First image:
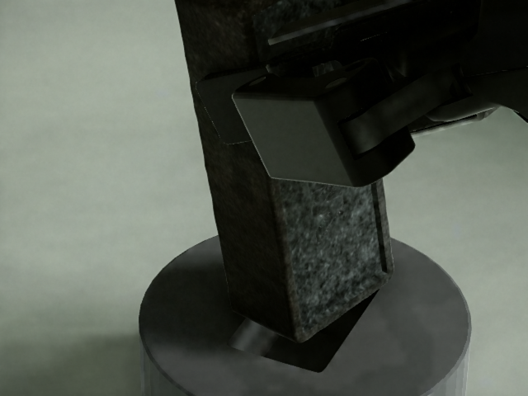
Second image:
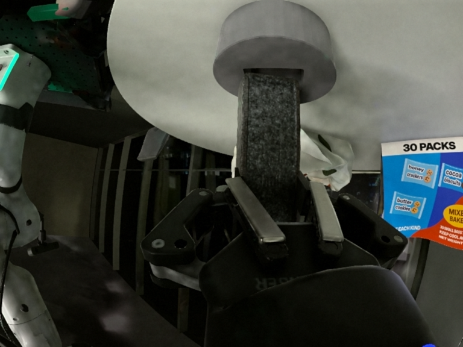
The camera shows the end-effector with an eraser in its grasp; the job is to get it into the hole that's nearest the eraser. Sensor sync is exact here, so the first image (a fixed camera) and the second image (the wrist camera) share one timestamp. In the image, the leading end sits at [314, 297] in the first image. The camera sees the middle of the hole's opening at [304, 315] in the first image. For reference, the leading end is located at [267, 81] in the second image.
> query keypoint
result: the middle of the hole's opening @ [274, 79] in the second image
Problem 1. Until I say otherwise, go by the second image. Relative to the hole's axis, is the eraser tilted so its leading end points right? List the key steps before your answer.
Leading end at [267, 81]
50 mm back along its center line: [267, 135]
If it were straight, that would be at [264, 133]
The difference has a component of 3.3 px right
At about 1.2 px/mm, that's 3.3 / 1.2 = 2.8 mm
Its rear end leans asin(2.8 / 50) = 3° that way, so its leading end points left
So: No
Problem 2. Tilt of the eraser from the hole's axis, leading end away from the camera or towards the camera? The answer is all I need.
Towards
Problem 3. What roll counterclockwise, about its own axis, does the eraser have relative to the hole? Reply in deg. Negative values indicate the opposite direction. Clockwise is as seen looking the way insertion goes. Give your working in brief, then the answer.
Across its leading end, its midline runs from [242, 79] to [291, 85]
Matched to the hole, that would run from [242, 83] to [292, 81]
So it's rolled about 21° clockwise
So: -21
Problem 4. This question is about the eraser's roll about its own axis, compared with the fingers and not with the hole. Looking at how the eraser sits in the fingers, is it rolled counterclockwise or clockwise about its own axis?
Clockwise
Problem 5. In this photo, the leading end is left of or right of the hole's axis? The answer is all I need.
Left
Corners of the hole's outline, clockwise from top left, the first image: [289, 260], [381, 286], [321, 374], [224, 345]
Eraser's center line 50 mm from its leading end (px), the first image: [295, 173]
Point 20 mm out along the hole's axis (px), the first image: [306, 267]
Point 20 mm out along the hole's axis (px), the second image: [273, 97]
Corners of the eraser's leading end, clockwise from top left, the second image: [245, 71], [297, 78], [285, 91], [239, 86]
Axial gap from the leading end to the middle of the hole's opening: 3.7 mm
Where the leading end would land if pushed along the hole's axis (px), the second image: [267, 78]
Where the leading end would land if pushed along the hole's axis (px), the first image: [314, 305]
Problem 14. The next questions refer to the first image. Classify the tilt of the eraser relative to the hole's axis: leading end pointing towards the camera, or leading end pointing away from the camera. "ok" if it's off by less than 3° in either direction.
ok
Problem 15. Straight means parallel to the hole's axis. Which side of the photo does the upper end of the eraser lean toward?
The left.
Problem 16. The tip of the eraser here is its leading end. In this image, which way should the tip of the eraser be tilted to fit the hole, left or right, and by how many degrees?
Left, 8 degrees
